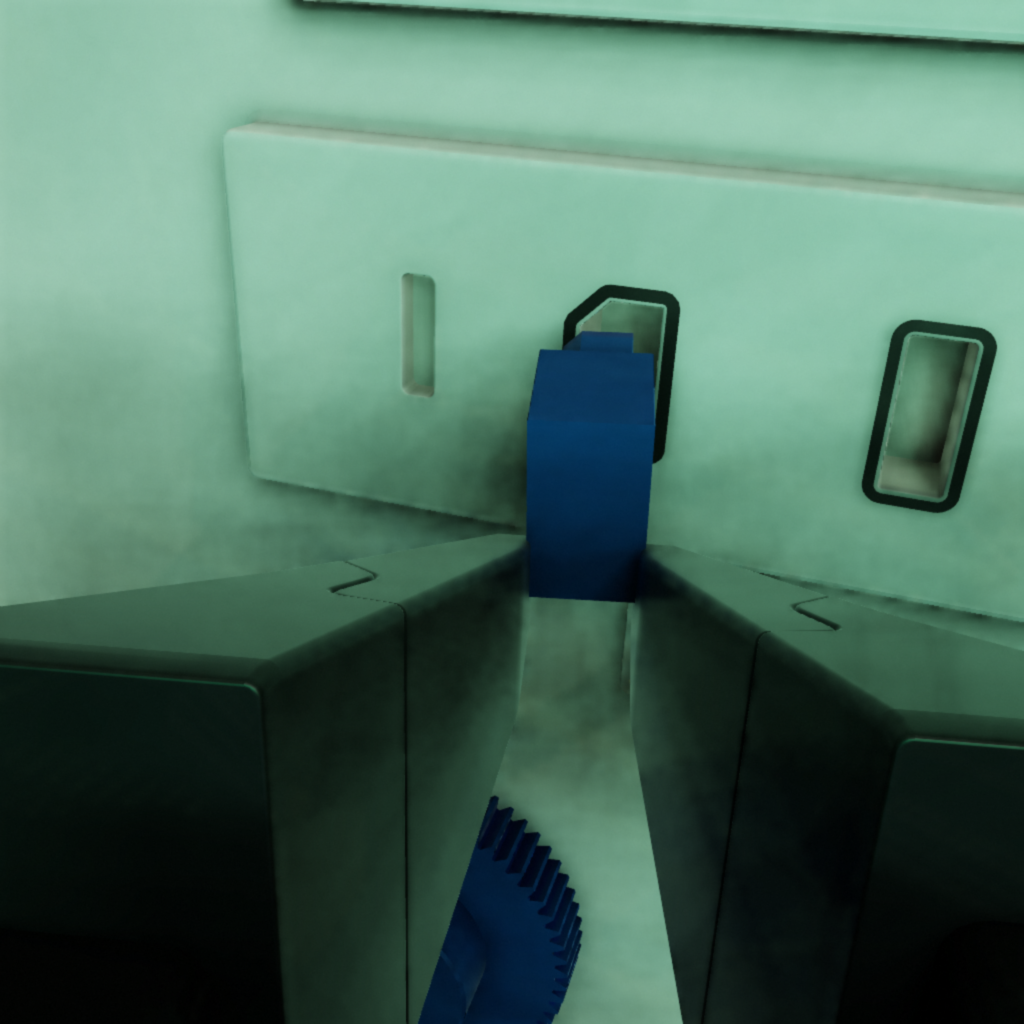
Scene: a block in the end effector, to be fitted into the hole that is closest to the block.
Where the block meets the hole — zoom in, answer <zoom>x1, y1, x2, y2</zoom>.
<zoom>370, 190, 750, 570</zoom>
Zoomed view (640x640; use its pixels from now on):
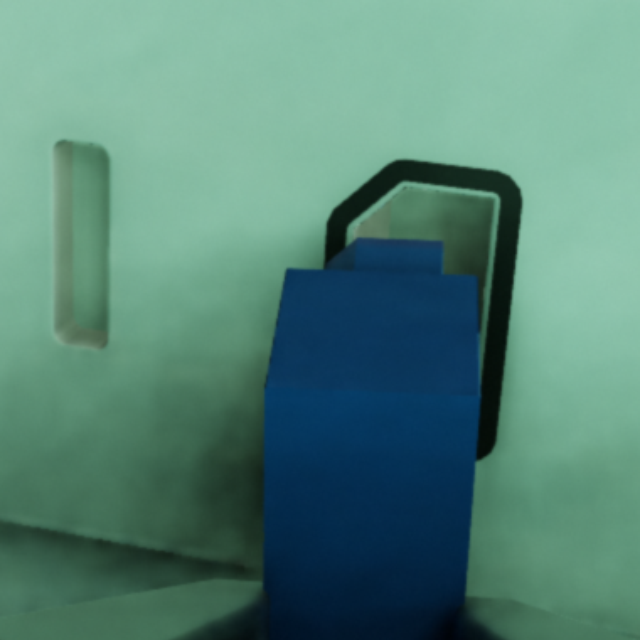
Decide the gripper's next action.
Swing the block's back end 13 deg to the left and 6 deg toward the top of the picture, pivoting on its leading end. Then push it straight in.
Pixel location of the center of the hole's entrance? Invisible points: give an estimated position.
(413, 311)
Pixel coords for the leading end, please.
(380, 347)
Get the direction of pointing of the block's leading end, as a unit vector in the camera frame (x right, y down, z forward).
[0.10, -0.54, 0.83]
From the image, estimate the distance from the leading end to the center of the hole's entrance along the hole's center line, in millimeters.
8.5 mm
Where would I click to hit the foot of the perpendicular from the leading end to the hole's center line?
(386, 350)
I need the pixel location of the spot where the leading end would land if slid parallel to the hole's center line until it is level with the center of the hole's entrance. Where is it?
(408, 308)
